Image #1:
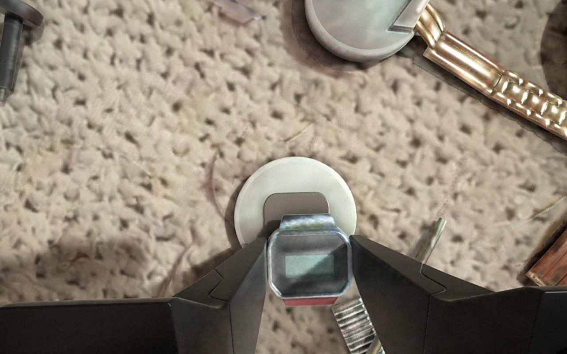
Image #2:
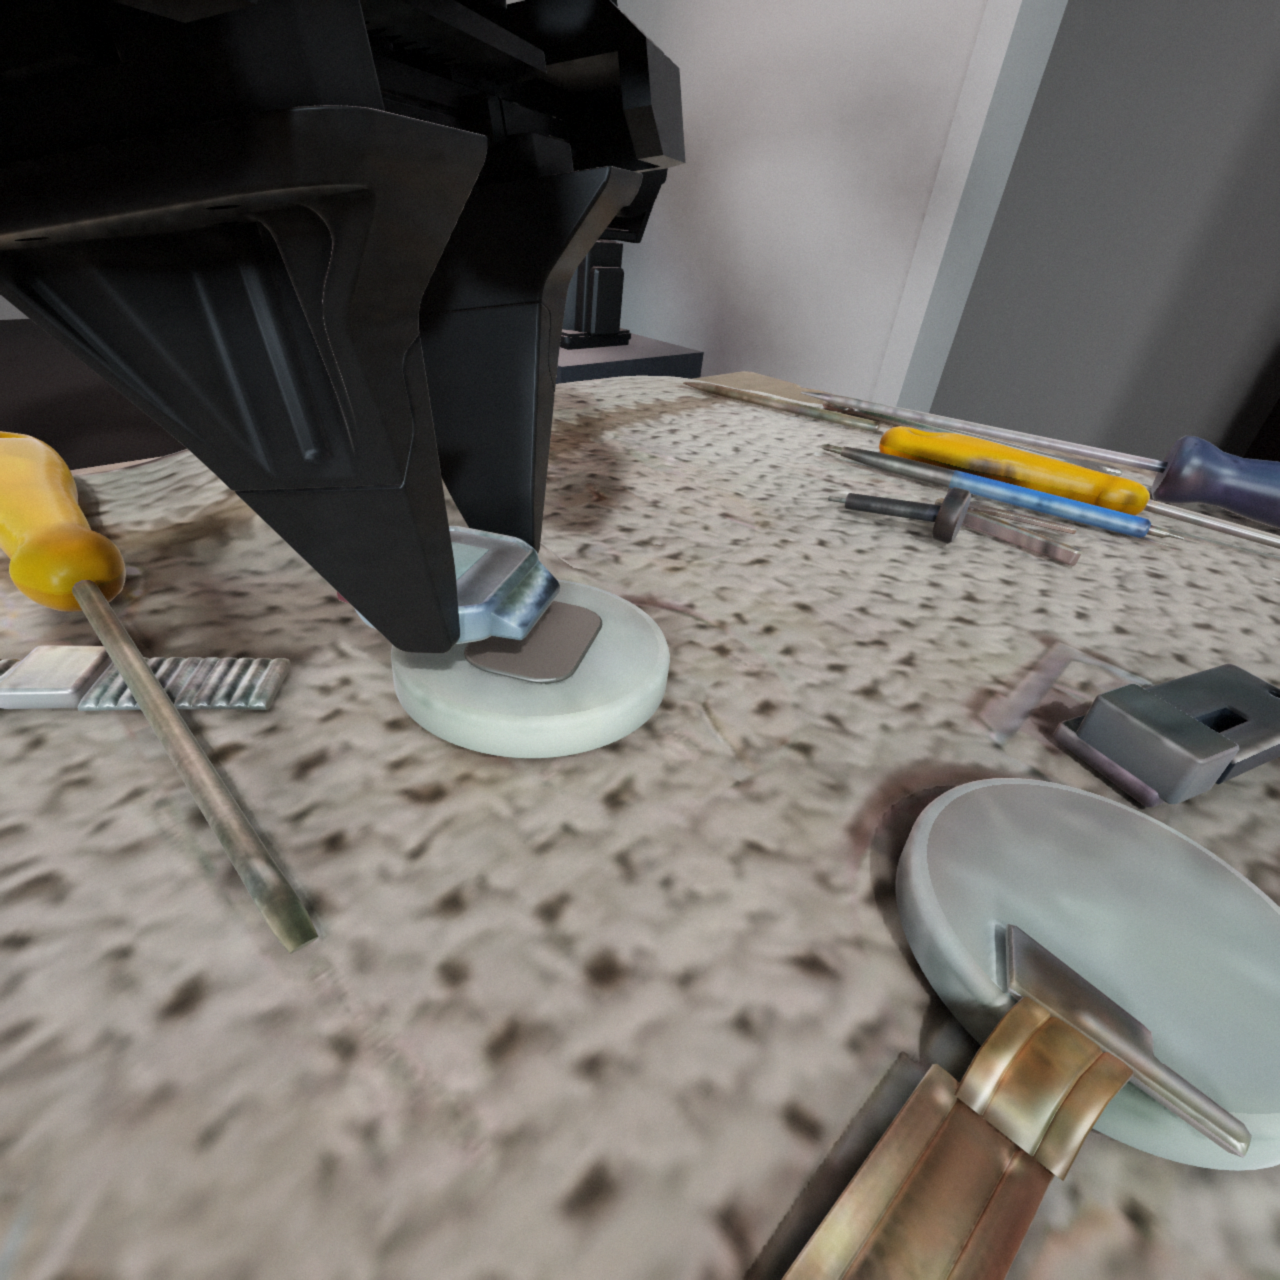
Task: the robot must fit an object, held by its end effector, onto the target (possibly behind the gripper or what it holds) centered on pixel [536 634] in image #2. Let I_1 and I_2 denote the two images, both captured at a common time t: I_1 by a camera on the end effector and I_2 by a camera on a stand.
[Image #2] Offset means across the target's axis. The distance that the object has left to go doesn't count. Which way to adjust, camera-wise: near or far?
Near.
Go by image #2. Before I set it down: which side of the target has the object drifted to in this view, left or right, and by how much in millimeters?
Left, 16.6 millimeters
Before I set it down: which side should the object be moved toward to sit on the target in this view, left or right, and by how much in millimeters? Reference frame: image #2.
Right, 16.6 millimeters
